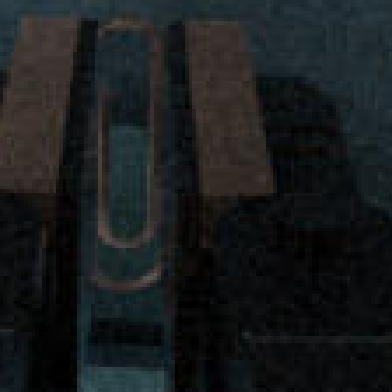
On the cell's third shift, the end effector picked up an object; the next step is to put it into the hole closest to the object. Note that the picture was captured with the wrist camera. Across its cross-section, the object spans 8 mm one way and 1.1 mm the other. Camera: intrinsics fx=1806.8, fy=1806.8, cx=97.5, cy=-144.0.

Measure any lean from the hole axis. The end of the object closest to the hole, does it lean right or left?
It leans left.

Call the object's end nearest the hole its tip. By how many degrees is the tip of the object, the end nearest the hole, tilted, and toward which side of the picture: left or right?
5° to the left

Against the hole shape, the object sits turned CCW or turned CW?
CCW

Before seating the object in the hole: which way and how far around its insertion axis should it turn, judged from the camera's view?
clockwise 23°

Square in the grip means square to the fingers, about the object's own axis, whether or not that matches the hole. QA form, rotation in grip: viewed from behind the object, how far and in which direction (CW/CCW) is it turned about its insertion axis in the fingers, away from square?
13° CCW

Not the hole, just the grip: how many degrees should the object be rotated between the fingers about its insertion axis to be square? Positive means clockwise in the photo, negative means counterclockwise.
13°

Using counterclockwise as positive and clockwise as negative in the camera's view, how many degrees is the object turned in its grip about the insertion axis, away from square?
+13°

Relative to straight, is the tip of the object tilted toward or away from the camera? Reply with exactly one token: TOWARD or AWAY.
AWAY
